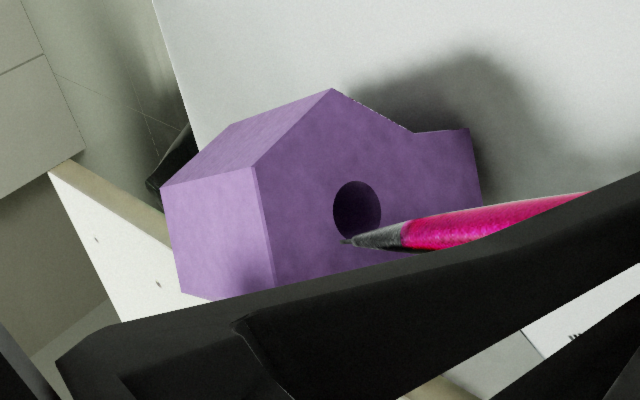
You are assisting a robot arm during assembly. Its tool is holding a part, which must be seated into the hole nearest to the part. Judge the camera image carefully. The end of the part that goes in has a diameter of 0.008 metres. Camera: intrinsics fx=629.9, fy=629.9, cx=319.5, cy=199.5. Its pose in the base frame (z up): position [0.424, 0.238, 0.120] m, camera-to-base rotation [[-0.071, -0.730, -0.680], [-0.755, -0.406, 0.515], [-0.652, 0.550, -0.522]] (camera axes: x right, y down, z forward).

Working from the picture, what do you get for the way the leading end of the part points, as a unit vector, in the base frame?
[-0.57, 0.82, 0.04]

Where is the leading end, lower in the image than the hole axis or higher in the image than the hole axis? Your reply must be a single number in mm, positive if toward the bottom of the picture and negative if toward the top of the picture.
6.3

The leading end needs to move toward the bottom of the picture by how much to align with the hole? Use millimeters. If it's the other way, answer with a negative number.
-6.3

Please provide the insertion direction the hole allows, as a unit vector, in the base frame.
[-0.56, 0.83, 0.00]

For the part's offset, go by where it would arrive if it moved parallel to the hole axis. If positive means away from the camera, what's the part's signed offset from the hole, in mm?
-5.7 mm

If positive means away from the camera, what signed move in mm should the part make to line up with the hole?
+5.7 mm

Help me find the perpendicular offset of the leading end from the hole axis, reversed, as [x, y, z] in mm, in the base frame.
[1.9, 1.3, -8.2]

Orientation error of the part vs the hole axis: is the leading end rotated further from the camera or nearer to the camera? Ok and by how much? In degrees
1° nearer

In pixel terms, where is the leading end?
(341, 242)

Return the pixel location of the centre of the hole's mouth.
(357, 211)

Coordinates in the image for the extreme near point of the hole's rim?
(332, 212)

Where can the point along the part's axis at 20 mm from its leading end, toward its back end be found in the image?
(408, 237)

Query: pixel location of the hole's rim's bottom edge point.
(359, 242)

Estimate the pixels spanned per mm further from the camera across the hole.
3.5

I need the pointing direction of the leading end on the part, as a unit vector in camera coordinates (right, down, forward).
[-0.60, 0.10, 0.79]

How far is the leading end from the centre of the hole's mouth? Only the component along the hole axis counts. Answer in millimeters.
0.8 mm

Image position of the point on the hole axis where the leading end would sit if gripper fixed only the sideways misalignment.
(360, 211)

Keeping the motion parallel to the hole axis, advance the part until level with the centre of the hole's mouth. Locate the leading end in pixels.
(338, 242)

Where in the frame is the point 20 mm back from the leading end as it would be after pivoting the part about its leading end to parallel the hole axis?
(407, 240)

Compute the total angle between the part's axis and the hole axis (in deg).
2
